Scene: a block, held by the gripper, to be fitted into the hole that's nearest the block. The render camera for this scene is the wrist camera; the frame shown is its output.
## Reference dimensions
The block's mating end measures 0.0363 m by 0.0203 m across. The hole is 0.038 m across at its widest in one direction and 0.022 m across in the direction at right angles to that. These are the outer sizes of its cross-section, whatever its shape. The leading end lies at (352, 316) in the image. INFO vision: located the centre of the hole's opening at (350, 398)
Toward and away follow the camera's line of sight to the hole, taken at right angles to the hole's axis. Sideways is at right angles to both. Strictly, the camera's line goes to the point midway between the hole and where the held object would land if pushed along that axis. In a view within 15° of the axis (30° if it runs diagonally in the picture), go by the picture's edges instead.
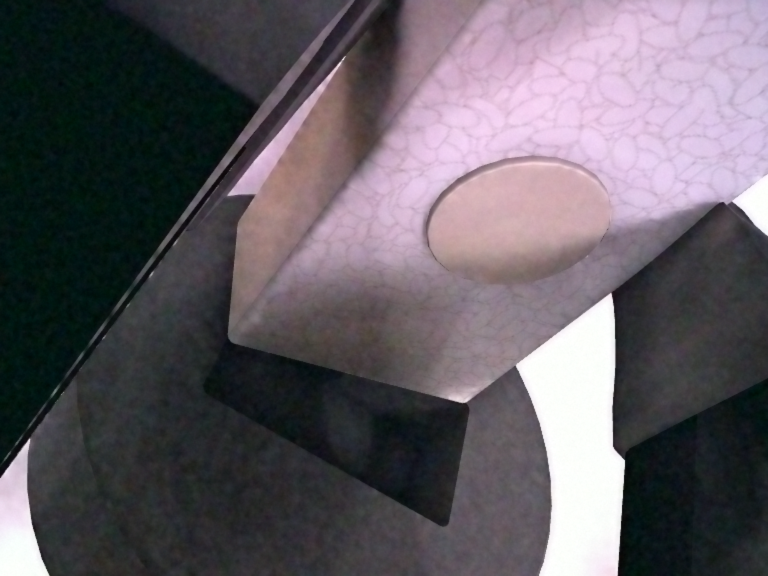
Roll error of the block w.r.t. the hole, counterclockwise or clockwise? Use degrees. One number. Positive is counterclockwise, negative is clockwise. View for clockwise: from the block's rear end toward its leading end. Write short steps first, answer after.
Across its leading end, its midline runs from (230, 279) to (458, 347)
Matched to the hole, that would run from (239, 247) to (456, 379)
So it's rolled about 19° counterclockwise
So: 19
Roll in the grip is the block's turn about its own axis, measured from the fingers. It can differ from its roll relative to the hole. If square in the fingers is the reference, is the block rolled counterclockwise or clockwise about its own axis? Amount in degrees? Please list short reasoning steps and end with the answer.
Across its leading end, its midline runs from (230, 279) to (458, 347)
Square in the fingers, that would run from (238, 250) to (457, 376)
So it's rolled about 17° counterclockwise
So: Counterclockwise, 17°
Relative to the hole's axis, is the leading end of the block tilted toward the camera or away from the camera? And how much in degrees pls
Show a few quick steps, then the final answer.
If it were straight, the block would be seen about 46° from end-on
It's seen about 45° from end-on
Its rear end leans 46 - 45 = 1° toward the camera, so its leading end points away from the camera
So: Away, 1°
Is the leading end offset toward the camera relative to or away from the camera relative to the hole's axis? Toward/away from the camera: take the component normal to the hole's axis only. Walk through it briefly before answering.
Leading end at (352, 316), hole at (350, 398)
Gap along the axis ≈ 5.8 mm
Pushed straight in, it lands at (332, 336)
Its miss has a component of 30.3 px away from the camera
Scale that way ≈ 5.19 px/mm
Offset = 30.3 / 5.19 = 5.8 mm
So: Away
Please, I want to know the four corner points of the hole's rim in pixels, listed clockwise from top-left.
(259, 275), (470, 405), (447, 530), (200, 390)
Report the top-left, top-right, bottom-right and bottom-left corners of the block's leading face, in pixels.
(235, 221), (451, 293), (465, 407), (224, 344)
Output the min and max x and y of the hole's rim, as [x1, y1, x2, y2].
[200, 275, 470, 530]
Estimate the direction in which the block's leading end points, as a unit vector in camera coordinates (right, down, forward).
[-0.51, 0.54, 0.67]
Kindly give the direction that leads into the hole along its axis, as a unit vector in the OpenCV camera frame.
[-0.52, 0.55, 0.65]
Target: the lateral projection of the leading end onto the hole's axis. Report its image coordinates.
(371, 379)
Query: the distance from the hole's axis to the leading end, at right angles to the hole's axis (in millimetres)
9.9 mm
